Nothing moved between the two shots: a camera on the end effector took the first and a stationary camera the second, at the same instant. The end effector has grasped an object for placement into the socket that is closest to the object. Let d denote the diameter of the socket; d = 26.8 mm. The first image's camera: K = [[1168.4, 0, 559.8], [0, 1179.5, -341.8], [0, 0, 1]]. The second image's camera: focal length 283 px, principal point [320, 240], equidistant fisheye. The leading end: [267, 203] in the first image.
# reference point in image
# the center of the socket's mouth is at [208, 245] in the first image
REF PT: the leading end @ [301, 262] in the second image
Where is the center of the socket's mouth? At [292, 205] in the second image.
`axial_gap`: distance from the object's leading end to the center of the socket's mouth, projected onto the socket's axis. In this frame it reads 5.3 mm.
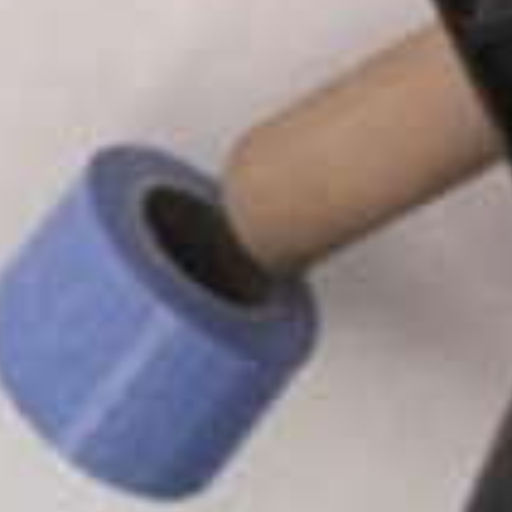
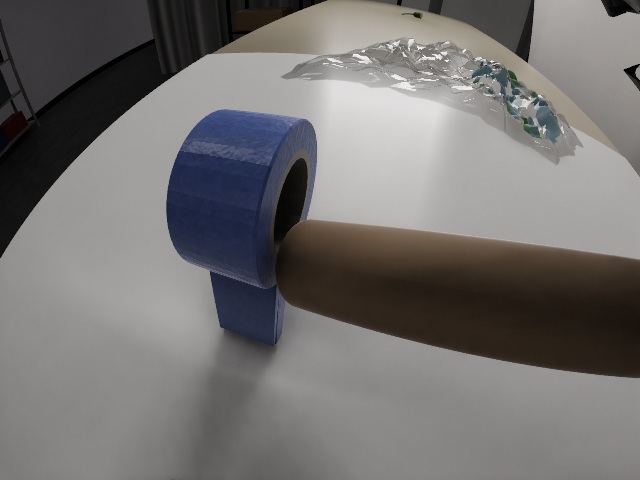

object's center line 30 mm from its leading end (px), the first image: [399, 128]
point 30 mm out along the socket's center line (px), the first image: [328, 95]
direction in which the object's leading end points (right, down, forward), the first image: [-0.82, 0.53, 0.22]
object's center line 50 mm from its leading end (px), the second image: [480, 296]
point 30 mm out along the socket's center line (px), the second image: [399, 232]
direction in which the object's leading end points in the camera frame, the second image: [-0.82, -0.12, 0.56]
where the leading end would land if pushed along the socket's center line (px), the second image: [284, 257]
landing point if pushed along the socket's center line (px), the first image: [247, 228]

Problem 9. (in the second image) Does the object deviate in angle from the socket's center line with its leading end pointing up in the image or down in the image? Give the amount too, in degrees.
down, 5°

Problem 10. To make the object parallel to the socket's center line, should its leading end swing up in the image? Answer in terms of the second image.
yes

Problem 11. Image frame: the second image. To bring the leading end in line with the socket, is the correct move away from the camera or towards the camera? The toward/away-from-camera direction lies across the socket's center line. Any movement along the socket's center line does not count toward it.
towards

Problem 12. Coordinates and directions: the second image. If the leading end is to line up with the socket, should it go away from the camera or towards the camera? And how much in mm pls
towards, 6 mm

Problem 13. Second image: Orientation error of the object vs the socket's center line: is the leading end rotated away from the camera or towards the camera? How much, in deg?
away, 26°

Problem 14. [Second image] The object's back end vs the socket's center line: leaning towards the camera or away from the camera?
towards

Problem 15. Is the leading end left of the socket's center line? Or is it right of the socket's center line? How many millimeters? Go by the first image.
right, 3 mm

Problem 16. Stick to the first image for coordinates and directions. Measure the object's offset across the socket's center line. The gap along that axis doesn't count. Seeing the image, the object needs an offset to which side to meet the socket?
The left
